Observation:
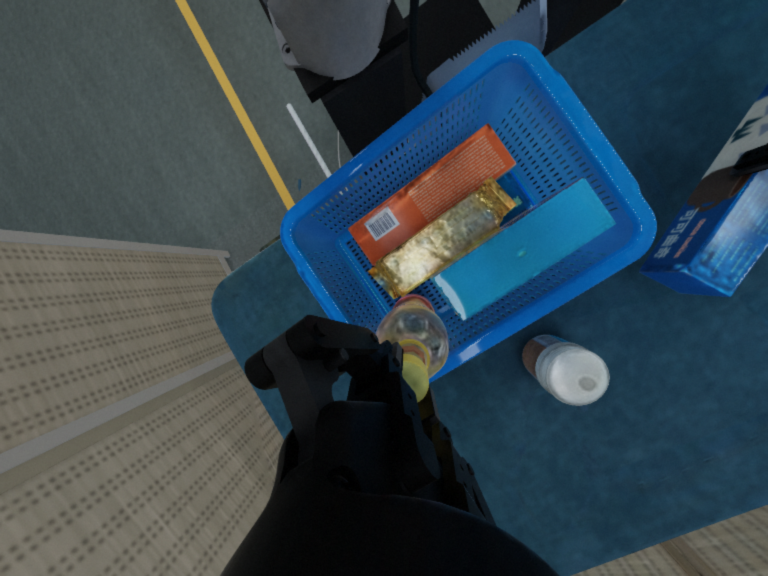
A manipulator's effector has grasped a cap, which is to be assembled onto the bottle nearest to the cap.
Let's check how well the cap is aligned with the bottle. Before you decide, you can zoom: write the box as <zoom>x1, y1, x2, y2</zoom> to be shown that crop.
<zoom>350, 340, 450, 440</zoom>
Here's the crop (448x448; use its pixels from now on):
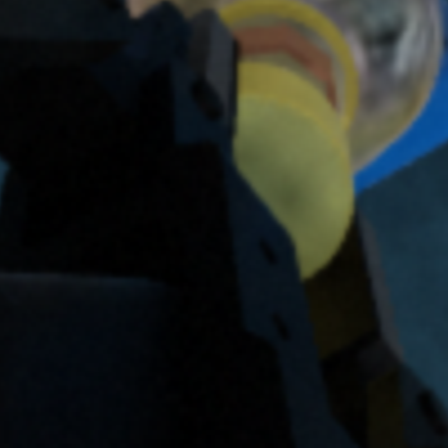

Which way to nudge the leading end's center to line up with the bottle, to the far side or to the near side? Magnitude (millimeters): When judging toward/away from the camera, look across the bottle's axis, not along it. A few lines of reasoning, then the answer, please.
Leading end at (251, 152), bottle at (267, 113)
Gap along the axis ≈ 12.0 mm
Pushed straight on, it lands at (254, 121)
Its miss has a component of 9.6 px to the far side
Scale that way ≈ 6.01 px/mm
Offset = 9.6 / 6.01 = 1.6 mm
Answer: near side, 1.6 mm
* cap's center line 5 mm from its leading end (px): (249, 168)
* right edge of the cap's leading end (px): (349, 164)
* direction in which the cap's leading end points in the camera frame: [0.13, -0.11, 0.99]
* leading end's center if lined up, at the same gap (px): (265, 144)
